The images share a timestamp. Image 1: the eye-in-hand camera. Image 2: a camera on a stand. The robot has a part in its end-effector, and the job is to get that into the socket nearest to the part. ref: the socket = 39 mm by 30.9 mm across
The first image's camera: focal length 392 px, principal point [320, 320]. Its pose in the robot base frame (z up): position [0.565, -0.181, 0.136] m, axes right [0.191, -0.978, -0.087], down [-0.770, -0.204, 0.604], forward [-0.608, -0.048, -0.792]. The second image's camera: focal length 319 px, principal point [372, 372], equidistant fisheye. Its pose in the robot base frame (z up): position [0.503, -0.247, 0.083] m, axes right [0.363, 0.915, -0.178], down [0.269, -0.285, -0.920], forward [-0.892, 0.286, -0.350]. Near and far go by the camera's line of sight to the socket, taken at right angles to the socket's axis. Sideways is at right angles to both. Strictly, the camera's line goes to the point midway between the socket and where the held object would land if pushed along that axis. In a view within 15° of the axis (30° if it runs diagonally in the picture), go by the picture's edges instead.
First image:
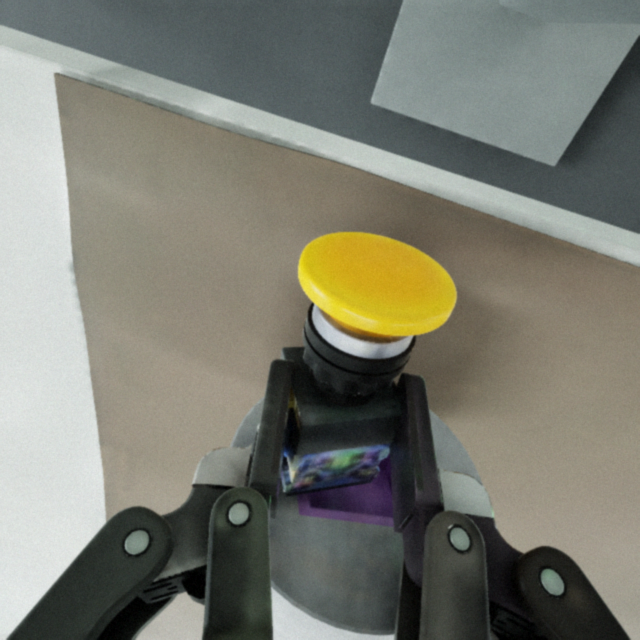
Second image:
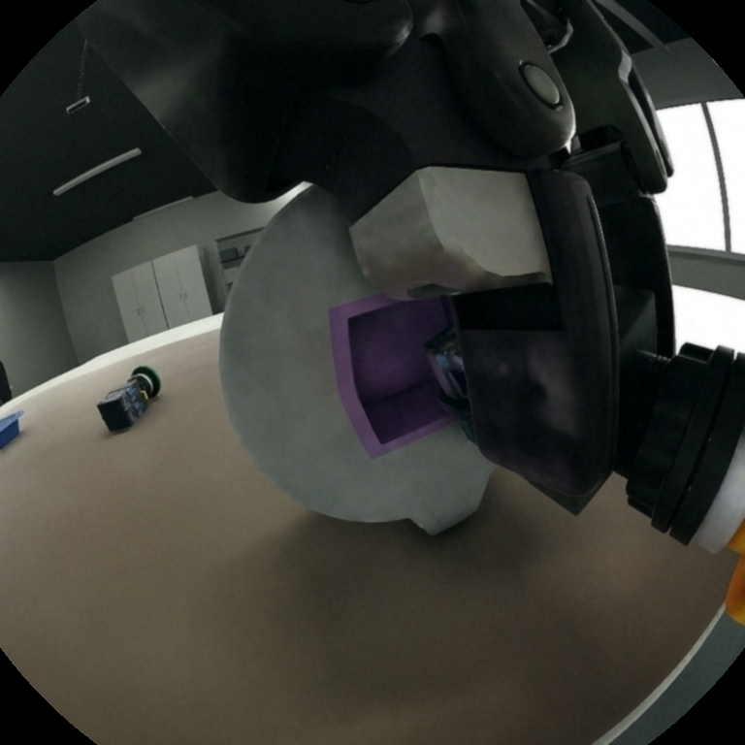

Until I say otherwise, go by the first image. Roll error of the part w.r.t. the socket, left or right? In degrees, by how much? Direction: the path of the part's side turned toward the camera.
17° right
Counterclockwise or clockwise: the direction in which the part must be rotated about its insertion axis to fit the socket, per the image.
clockwise
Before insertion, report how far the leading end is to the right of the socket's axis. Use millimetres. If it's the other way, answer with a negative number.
-15.5
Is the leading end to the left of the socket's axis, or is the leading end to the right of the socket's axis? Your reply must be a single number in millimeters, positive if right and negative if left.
-15.5
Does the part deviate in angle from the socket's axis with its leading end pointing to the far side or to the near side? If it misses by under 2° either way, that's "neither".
neither
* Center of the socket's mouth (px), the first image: [360, 469]
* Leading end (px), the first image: [319, 452]
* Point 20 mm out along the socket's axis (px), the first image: [376, 436]
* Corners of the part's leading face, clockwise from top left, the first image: [265, 424], [352, 415], [377, 482], [278, 498]
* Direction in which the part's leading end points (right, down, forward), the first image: [-0.18, 0.77, 0.61]
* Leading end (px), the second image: [487, 357]
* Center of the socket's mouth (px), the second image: [433, 361]
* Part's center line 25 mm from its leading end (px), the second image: [567, 386]
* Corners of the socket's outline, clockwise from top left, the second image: [337, 321], [488, 277], [500, 389], [372, 449]
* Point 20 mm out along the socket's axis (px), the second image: [491, 387]
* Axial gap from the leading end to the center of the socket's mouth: 1.3 mm
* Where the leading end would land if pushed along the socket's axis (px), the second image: [484, 356]
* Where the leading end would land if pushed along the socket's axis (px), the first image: [319, 454]
